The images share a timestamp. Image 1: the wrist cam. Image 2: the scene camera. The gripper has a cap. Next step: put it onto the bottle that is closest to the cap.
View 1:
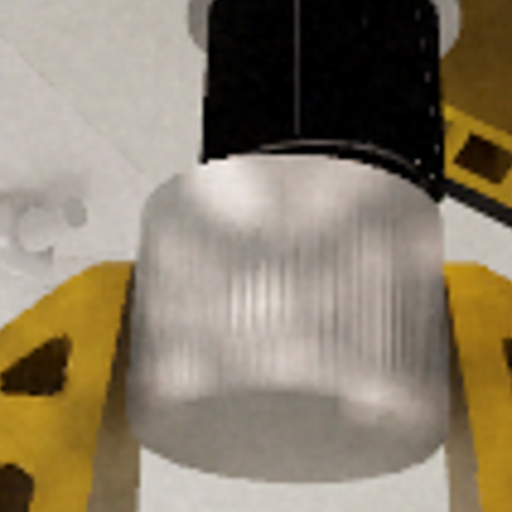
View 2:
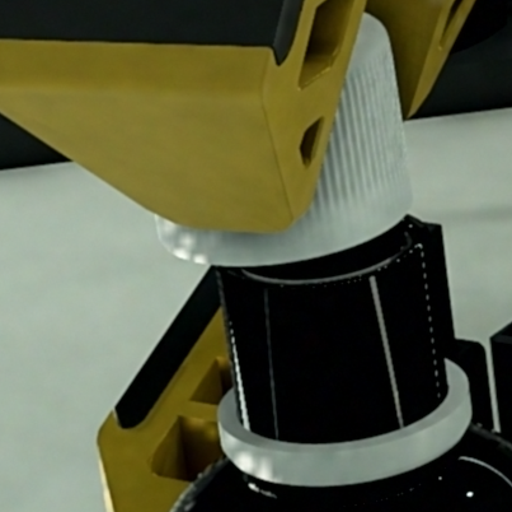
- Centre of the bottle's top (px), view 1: [321, 188]
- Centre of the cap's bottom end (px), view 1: [291, 222]
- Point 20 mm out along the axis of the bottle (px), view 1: [320, 404]
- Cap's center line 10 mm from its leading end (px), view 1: [289, 330]
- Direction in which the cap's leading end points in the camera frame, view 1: [0.04, -0.80, 0.60]
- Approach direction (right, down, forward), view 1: [0.04, -0.81, 0.58]
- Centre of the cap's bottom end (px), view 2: [285, 216]
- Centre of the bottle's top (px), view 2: [321, 246]
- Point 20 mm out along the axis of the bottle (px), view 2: [297, 70]
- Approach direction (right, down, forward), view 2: [0.15, 0.91, 0.39]
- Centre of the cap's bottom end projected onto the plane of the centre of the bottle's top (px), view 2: [291, 255]
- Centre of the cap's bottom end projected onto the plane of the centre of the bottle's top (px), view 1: [292, 177]
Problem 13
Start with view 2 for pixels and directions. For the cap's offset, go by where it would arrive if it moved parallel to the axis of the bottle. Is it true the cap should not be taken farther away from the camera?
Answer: No
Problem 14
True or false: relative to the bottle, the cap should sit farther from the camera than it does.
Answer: True
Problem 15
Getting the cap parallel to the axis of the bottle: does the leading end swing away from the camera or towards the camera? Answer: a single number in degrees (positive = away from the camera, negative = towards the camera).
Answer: 0
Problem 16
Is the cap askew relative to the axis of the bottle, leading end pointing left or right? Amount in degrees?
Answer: 1 deg right
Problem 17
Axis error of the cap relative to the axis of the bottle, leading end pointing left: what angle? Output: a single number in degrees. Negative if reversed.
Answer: -1
